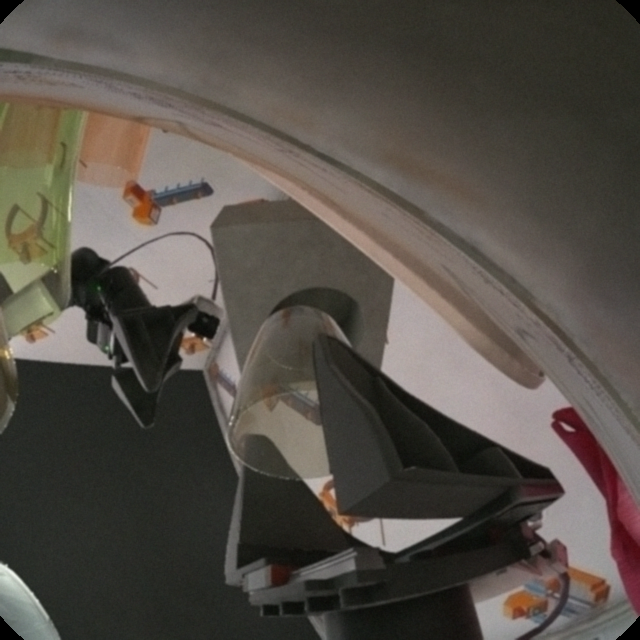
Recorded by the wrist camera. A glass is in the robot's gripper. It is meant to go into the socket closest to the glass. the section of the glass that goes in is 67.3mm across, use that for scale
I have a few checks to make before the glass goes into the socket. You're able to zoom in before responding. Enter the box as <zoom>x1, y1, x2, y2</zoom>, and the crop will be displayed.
<zoom>180, 220, 450, 490</zoom>
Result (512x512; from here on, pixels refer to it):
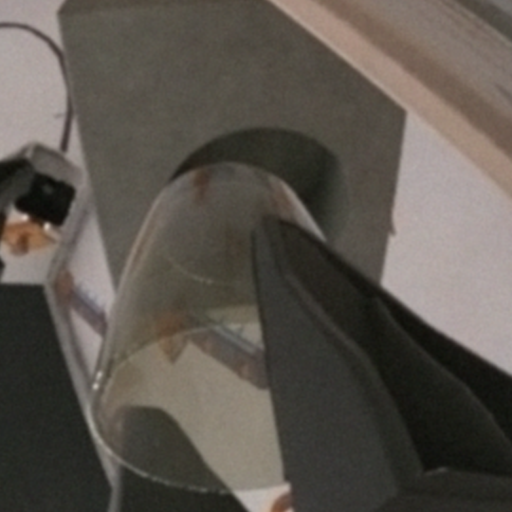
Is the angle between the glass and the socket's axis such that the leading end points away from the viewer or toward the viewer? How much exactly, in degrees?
Away, 3°
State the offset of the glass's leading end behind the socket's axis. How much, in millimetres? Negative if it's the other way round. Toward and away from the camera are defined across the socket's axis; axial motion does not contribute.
-4.3
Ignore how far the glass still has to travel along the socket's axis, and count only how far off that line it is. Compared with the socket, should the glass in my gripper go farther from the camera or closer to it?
It should go farther from the camera.
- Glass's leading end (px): (226, 230)
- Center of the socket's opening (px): (258, 211)
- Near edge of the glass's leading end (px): (214, 162)
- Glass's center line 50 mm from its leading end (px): (233, 337)
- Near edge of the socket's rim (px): (246, 128)
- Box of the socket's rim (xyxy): [162, 127, 351, 280]
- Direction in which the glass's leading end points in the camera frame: [-0.09, -0.54, 0.84]
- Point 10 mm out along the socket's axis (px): (261, 228)
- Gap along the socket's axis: 13.1 mm
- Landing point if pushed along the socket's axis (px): (223, 207)
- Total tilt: 3°
